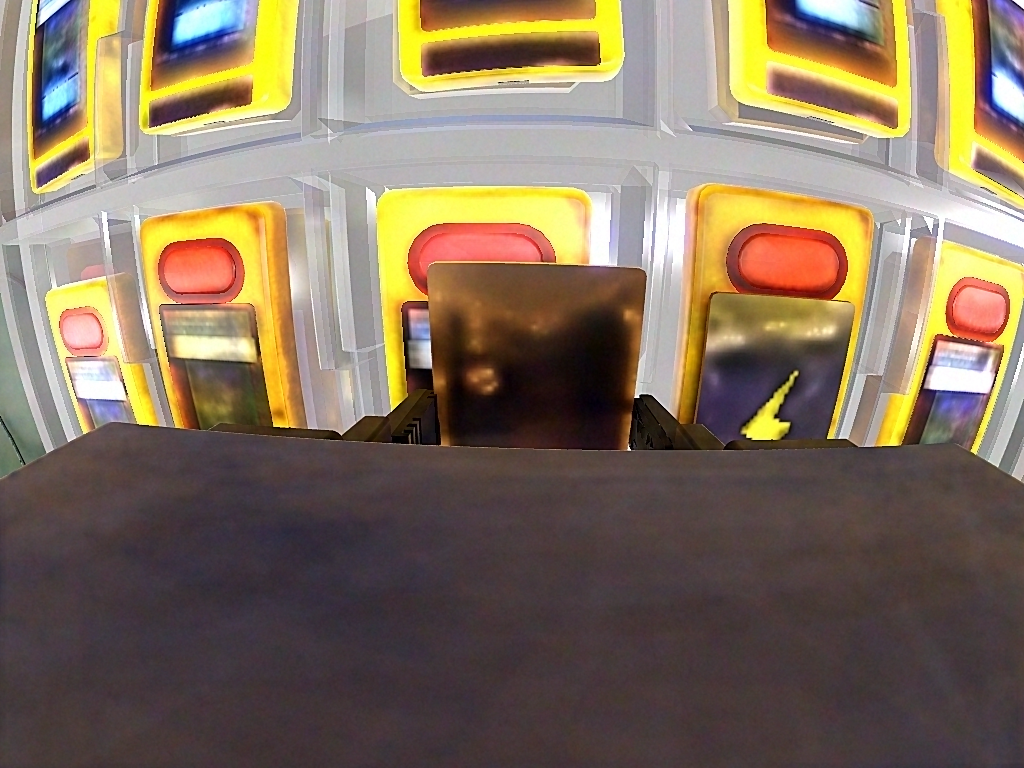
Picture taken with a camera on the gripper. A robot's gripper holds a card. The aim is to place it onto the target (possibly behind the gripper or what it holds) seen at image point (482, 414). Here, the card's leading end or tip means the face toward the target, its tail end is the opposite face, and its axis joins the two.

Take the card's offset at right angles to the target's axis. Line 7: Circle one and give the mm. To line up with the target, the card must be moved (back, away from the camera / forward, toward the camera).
Back, away from the camera, 5 mm

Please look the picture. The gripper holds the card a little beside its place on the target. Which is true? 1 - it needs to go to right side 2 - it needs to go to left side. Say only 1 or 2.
2

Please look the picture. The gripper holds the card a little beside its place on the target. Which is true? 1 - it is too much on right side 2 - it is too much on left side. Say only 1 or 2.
1
